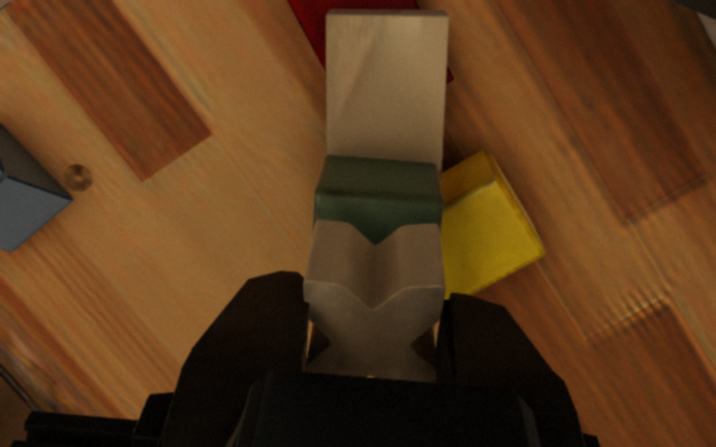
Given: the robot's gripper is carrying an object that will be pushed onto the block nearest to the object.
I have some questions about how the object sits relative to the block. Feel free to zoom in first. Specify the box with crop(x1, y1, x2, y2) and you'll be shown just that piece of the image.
crop(230, 120, 500, 390)
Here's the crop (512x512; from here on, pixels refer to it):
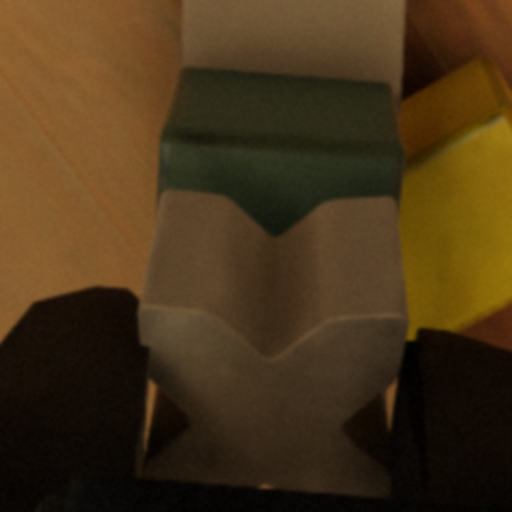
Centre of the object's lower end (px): (274, 294)
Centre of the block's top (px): (273, 256)
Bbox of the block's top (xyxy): [146, 128, 408, 377]
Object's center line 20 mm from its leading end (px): (269, 398)
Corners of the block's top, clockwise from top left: (159, 128), (408, 148), (380, 377), (146, 358)
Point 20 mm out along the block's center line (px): (271, 328)
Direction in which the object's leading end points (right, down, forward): [0.04, -0.44, 0.90]

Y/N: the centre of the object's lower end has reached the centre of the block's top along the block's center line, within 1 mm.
No
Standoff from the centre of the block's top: 18.7 mm
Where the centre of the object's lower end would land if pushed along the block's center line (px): (276, 229)

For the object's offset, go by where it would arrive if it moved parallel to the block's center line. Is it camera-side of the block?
Yes.

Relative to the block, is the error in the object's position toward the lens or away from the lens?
Toward the lens

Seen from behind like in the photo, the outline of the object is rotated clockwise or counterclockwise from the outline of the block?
counterclockwise

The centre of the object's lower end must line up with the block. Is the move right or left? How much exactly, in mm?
Left, 0.2 mm

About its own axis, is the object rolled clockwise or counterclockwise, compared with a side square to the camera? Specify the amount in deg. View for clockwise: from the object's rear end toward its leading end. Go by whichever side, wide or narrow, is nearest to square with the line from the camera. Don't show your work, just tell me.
0°

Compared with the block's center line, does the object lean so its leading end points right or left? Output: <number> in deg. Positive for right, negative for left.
1

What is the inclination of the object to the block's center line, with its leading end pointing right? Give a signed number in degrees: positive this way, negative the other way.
1

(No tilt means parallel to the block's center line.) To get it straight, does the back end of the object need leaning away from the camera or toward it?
Toward the camera

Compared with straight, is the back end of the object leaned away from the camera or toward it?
Away from the camera
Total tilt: 6°
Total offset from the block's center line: 3.5 mm
